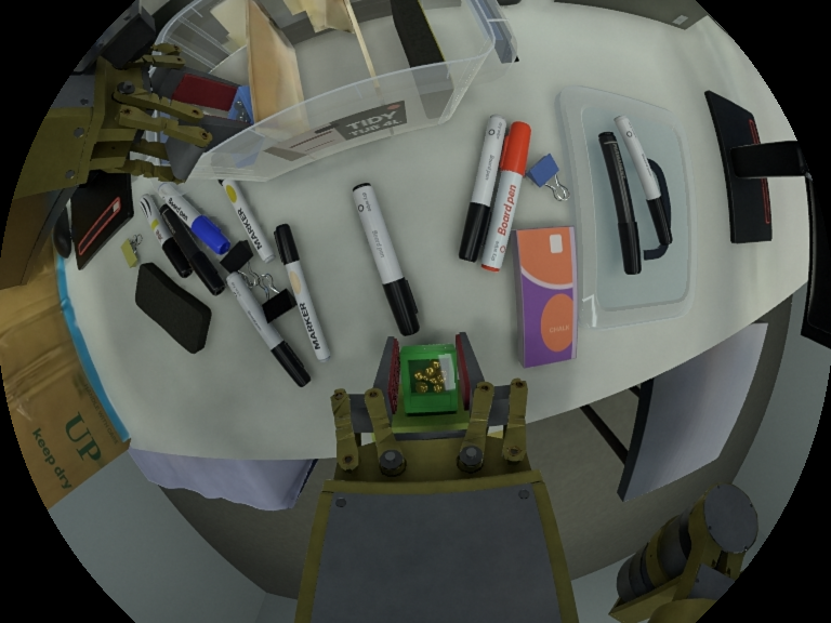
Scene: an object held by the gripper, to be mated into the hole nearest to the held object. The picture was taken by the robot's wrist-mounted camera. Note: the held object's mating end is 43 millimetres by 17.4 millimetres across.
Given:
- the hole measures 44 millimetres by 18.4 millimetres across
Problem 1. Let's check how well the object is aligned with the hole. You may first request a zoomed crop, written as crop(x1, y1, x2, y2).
crop(360, 330, 470, 440)
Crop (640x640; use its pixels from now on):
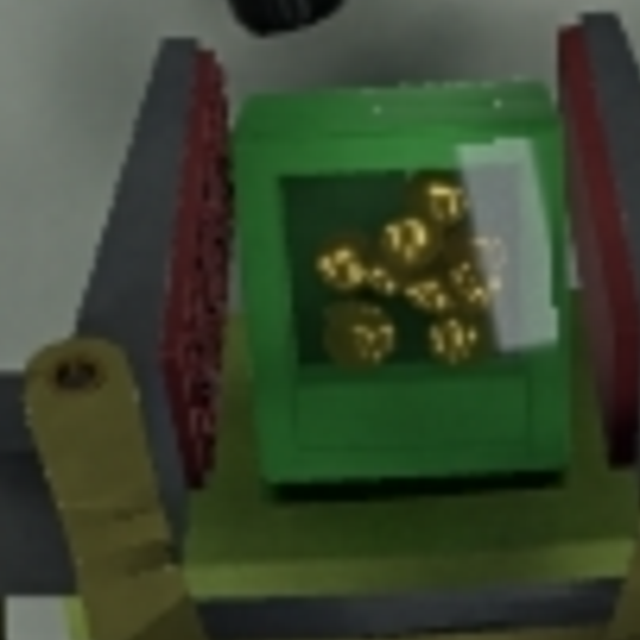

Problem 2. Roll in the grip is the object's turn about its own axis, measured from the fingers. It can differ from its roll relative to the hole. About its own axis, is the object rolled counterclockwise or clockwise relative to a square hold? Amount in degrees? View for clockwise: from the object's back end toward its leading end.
1° clockwise

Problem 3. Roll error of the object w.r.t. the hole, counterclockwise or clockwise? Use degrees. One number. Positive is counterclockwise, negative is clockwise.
-1

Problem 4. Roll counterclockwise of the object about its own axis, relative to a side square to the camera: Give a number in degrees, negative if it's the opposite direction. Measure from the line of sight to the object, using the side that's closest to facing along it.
-1

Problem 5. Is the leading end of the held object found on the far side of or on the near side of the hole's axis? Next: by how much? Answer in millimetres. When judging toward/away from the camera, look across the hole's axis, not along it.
2.3 mm to the far side

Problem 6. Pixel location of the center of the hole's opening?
[417, 461]

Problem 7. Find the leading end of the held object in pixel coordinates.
[414, 447]

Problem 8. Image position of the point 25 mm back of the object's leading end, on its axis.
[406, 298]

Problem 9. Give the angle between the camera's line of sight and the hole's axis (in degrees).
56

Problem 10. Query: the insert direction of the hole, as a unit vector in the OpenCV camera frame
[0.09, 0.96, 0.25]

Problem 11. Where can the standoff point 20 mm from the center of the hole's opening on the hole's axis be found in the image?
[408, 343]

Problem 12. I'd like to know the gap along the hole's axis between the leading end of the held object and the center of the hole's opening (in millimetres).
0.9

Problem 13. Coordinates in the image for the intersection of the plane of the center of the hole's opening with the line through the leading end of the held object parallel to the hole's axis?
[415, 452]

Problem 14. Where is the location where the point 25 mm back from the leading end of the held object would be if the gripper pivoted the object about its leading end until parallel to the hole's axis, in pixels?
[403, 298]
